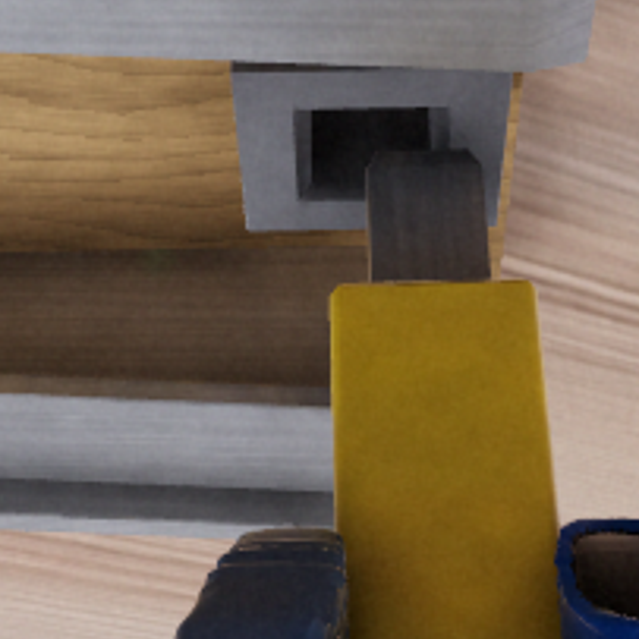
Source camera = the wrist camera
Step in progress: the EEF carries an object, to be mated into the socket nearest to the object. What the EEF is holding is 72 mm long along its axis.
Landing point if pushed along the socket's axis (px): (421, 172)
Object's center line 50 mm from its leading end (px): (448, 625)
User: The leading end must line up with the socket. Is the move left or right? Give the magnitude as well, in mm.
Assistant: Left, 5.2 mm
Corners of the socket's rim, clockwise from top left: (297, 112), (446, 110), (441, 195), (302, 198)
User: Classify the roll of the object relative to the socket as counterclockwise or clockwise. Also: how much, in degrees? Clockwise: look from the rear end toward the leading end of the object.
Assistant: 0 degrees
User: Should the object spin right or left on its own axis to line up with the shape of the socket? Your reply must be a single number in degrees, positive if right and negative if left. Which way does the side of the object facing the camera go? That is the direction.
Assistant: 0
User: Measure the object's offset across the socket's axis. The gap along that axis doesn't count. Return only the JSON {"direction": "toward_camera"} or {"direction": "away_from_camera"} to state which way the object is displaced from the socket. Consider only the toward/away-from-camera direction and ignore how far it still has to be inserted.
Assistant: {"direction": "away_from_camera"}
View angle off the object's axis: 55 degrees
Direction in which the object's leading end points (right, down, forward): [-0.04, -0.84, 0.54]
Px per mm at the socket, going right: 9.5
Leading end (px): (421, 174)
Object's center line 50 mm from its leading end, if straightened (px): (443, 622)
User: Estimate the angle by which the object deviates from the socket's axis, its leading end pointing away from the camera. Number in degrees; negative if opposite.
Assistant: -1
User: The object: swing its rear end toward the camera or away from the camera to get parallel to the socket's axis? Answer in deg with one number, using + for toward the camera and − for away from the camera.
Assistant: 1
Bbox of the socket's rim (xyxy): [297, 110, 446, 198]
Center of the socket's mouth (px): (372, 155)
